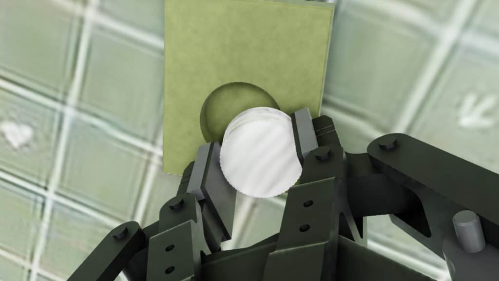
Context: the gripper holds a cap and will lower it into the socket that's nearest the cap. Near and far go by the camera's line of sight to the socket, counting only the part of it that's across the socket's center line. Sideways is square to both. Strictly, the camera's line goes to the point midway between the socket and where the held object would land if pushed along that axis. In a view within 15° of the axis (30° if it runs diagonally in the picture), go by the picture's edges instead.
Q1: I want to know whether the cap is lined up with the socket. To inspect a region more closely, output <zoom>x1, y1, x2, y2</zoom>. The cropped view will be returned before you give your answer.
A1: <zoom>150, 20, 370, 240</zoom>
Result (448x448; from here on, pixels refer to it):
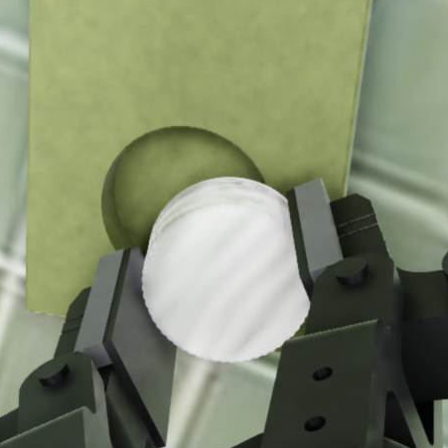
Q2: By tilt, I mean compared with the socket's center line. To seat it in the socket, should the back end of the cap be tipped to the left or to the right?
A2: left
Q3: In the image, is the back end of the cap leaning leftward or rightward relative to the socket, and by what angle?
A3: Rightward, 8°
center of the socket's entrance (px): (185, 211)
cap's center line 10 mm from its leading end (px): (228, 274)
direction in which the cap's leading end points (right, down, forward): [0.05, -0.37, 0.93]
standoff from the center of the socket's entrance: 8.6 mm
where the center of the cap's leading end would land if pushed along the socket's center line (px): (237, 238)
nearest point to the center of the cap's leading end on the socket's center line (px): (175, 225)
